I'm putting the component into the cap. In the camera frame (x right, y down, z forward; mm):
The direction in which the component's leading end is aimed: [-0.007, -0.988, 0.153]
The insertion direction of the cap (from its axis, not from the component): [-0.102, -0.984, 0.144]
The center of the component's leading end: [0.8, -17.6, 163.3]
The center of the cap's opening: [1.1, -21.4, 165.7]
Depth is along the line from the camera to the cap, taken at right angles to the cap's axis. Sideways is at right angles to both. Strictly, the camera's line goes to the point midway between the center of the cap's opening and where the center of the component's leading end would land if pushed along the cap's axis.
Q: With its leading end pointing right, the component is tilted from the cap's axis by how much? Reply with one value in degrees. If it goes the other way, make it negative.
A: 5
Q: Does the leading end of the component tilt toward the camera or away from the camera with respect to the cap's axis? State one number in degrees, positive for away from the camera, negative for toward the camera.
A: 1
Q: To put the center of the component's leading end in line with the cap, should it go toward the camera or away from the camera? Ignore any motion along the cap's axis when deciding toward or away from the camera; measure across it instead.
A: Away
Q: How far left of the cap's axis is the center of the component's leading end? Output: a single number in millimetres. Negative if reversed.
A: 0.6
